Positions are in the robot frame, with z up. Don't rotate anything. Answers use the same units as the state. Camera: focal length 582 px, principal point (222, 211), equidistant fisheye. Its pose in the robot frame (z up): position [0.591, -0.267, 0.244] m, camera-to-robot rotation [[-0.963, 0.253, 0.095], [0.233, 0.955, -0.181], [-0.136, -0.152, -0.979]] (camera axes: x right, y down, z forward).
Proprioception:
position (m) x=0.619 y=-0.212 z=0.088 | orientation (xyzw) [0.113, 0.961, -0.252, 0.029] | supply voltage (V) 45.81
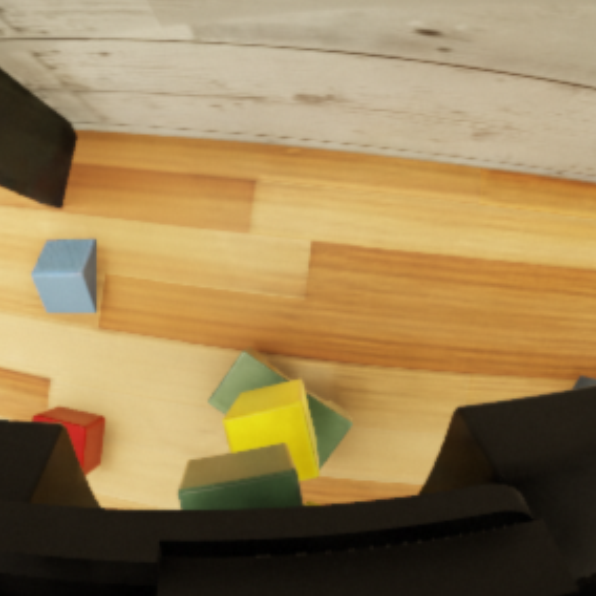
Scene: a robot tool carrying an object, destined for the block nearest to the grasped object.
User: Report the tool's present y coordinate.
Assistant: -0.212
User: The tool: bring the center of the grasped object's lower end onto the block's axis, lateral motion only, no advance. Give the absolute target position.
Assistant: x=0.613 y=-0.216 z=0.088
